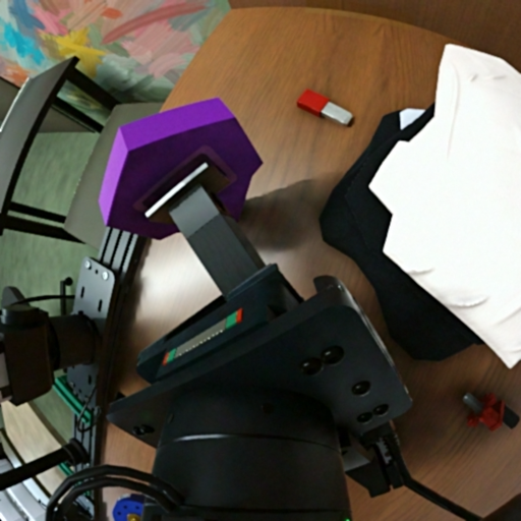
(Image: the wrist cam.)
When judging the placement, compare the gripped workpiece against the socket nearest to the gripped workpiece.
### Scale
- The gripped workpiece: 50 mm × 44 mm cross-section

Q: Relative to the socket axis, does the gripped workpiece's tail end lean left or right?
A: right
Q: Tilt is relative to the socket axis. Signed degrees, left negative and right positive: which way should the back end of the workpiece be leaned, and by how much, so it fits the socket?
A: -4.8°
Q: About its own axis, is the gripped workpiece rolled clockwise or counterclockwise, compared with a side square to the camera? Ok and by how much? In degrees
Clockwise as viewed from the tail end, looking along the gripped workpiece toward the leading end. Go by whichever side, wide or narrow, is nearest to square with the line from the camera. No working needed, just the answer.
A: 13.9° counterclockwise
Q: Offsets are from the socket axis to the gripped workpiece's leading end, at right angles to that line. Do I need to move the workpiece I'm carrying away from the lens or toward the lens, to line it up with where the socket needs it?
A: I need to move it away from the lens.
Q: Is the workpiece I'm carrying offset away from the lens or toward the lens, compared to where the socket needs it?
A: It's offset toward the lens.
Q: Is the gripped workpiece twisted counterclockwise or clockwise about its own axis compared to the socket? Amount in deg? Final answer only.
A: 0.9° clockwise
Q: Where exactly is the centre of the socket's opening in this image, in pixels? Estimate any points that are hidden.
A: (188, 190)
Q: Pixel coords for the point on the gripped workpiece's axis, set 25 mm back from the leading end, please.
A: (208, 223)
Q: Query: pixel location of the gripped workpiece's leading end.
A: (187, 193)
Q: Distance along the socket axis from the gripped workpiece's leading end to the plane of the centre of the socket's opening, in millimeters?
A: 4 mm
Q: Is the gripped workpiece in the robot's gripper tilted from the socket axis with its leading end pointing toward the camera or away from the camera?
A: toward
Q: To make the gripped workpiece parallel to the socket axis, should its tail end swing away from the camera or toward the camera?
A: toward
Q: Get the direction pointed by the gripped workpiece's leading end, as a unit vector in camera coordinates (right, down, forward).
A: [-0.57, -0.82, 0.03]
